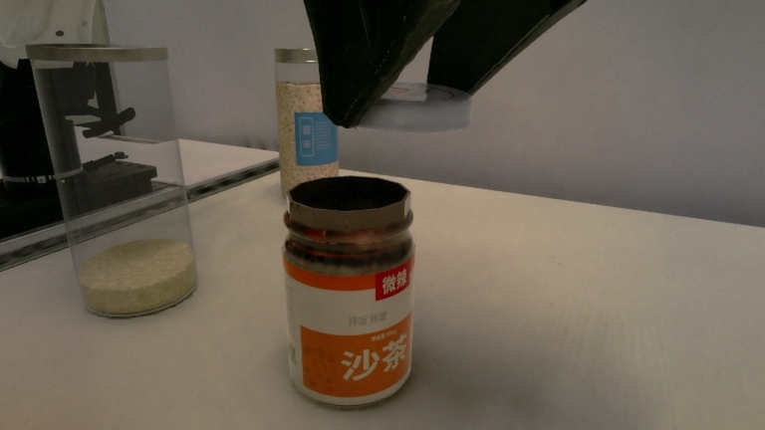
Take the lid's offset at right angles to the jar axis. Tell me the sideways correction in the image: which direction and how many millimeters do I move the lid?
Left, 22.1 mm
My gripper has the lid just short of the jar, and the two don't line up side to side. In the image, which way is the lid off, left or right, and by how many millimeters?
Right, 22.1 mm
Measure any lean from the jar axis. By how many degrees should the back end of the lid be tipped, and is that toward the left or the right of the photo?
3°, toward the left.
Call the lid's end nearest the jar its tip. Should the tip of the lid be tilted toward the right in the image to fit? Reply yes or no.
yes
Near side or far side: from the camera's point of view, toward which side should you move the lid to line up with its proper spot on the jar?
Near side
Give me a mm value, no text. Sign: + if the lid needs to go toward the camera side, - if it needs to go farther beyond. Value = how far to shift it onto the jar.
4.8
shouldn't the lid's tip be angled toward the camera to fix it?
yes
